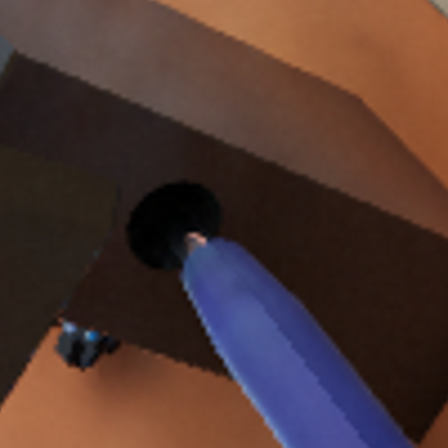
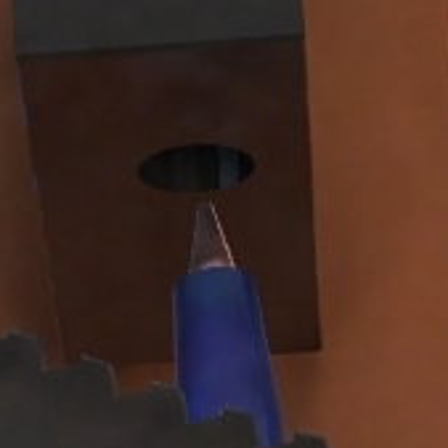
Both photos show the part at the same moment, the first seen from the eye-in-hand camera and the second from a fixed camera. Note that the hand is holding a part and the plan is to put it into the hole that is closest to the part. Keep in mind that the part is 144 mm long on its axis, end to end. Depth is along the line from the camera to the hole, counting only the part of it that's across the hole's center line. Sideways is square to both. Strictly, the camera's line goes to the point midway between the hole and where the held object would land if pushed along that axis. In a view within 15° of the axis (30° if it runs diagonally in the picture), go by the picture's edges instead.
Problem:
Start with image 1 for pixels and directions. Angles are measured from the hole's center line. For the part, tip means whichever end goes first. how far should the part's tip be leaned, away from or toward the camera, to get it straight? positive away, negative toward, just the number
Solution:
-5.7°
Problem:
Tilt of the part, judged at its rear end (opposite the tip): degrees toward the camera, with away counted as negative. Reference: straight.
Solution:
5.7°
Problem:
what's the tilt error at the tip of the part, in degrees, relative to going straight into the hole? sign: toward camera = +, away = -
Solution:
-5.7°
